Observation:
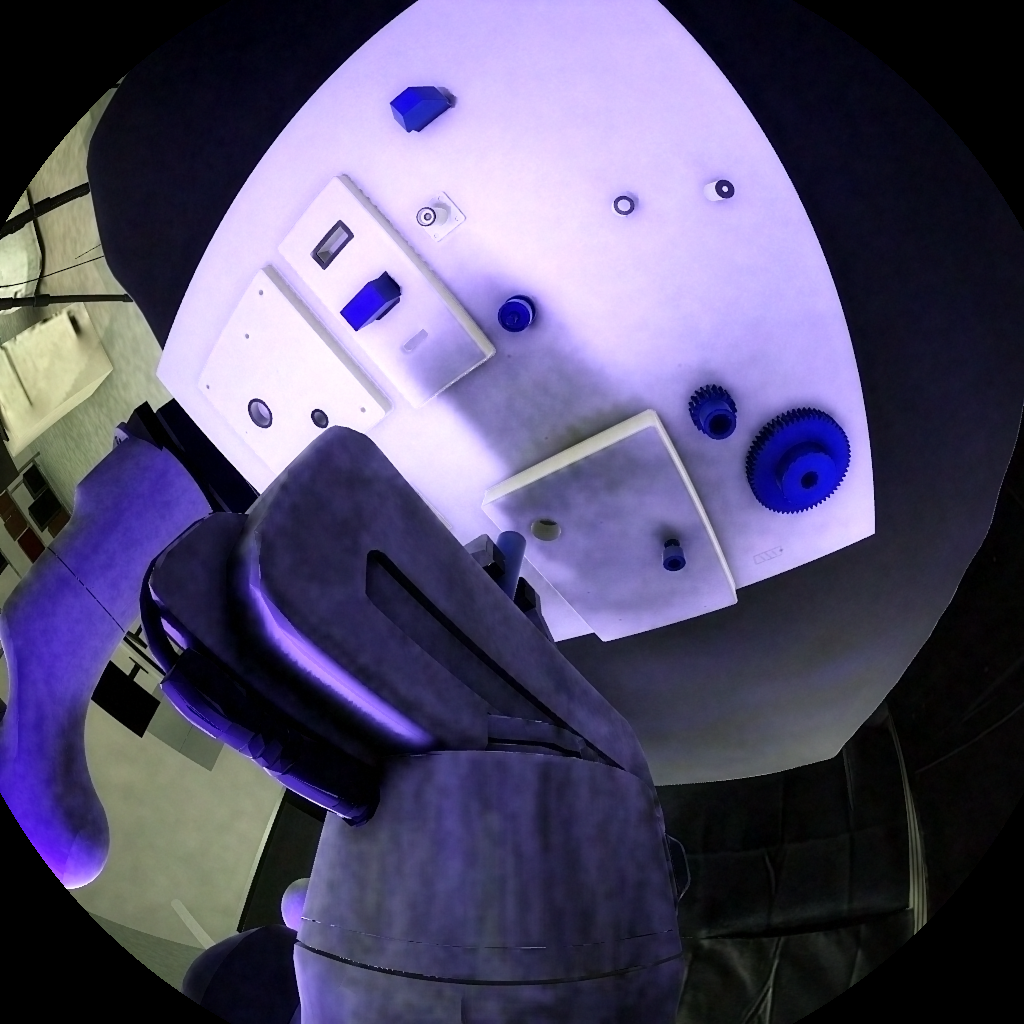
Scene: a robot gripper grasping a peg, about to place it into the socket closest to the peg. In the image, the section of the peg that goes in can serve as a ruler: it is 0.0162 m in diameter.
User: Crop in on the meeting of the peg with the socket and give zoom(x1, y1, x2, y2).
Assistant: zoom(430, 470, 580, 620)
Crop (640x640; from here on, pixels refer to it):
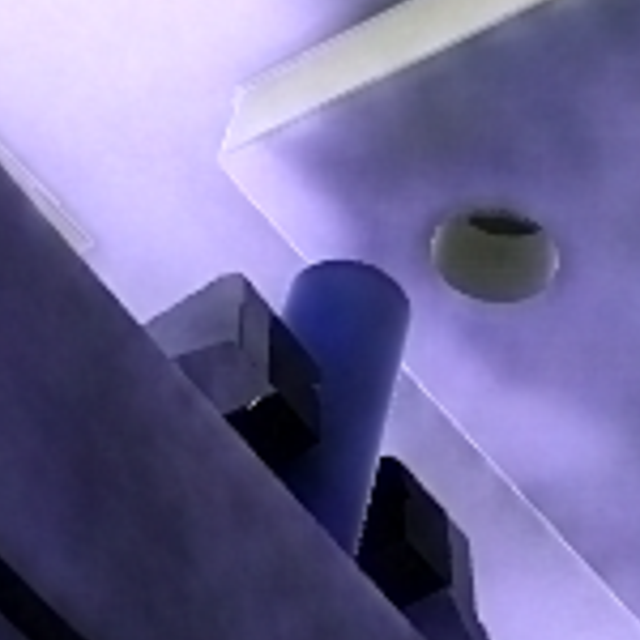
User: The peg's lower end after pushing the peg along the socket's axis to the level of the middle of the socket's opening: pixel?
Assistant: (372, 220)
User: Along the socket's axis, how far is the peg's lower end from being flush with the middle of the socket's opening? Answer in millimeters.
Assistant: 16.7 mm
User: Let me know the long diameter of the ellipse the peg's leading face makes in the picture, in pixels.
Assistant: 129
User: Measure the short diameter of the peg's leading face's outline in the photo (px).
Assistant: 98
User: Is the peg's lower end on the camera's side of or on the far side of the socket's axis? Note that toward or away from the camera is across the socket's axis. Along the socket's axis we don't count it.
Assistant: camera's side
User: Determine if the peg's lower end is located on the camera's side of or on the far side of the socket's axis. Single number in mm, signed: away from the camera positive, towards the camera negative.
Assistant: -1.8
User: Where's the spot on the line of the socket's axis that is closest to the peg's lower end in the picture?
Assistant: (478, 347)
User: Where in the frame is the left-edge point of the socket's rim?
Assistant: (431, 243)
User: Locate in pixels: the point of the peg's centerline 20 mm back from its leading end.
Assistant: (317, 414)
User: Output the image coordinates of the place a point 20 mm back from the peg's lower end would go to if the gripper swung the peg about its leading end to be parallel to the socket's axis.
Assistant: (317, 426)
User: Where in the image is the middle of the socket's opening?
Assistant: (494, 257)
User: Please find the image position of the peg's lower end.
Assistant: (349, 308)
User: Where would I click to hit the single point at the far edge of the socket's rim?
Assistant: (482, 301)
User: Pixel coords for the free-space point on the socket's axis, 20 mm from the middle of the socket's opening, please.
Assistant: (474, 365)
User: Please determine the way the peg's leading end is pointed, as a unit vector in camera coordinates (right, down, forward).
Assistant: [0.18, -0.56, 0.81]
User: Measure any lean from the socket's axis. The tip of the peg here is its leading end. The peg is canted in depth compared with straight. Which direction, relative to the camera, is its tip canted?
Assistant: Away from the camera
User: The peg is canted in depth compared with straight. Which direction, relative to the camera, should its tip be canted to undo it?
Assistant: Toward the camera
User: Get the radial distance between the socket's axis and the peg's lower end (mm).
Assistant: 16.9
